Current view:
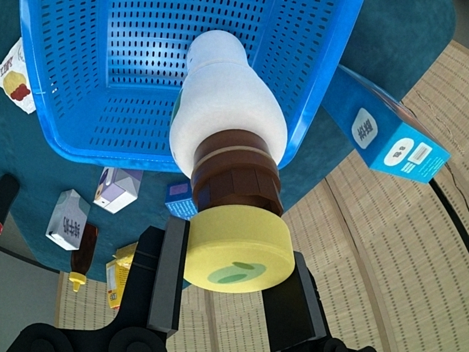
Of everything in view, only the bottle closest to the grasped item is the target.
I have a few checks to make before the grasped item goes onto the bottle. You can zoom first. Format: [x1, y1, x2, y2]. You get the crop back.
[120, 90, 320, 290]
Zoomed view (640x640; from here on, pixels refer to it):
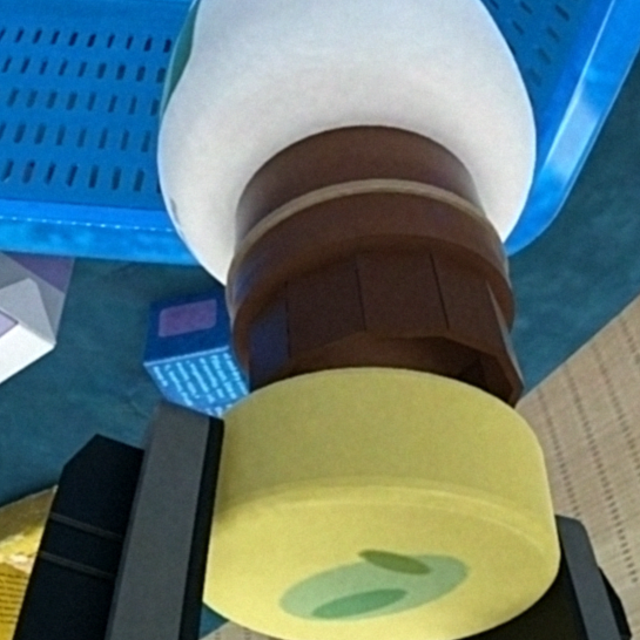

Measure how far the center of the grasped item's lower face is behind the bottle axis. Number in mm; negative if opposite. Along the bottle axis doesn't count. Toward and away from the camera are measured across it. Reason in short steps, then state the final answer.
Leading end at (369, 476), bottle at (387, 414)
Gap along the axis ≈ 8.3 mm
Pushed straight on, it lands at (362, 416)
Its miss has a component of 1.7 px toward the viewer
Scale that way ≈ 4.2 px/mm
Offset = 1.7 / 4.2 = 0.4 mm
Answer: -0.4

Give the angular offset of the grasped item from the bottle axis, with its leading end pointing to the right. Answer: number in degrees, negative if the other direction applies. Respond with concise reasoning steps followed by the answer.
Leading end at (369, 476)
10 mm back along its center line: (369, 551)
If it were straight, that would be at (380, 554)
The difference has a component of 9.7 px to the left
At about 9.19 px/mm, that's 9.7 / 9.19 = 1.1 mm
Its tail end leans asin(1.1 / 10) = 6° that way, so its leading end points to the right
Answer: 6

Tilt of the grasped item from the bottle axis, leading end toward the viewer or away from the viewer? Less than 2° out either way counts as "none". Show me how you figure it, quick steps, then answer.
If it were straight, the grasped item would be seen about 63° from end-on
It's seen about 57° from end-on
Its tail end leans 63 - 57 = 6° toward the viewer, so its leading end points away from the viewer
Answer: Away

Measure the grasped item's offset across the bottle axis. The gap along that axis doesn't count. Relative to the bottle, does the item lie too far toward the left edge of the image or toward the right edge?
It lies too far toward the left edge.

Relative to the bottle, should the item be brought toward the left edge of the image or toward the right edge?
It should be brought toward the right edge.

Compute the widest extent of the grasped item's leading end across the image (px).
343

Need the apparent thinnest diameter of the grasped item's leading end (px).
192

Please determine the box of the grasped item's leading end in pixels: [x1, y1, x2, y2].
[197, 360, 540, 553]

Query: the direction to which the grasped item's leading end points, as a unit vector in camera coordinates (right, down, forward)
[0.00, -0.65, 0.76]

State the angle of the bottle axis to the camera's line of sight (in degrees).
59

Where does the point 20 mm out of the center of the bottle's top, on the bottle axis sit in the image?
(410, 566)

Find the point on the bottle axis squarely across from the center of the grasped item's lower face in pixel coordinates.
(396, 473)
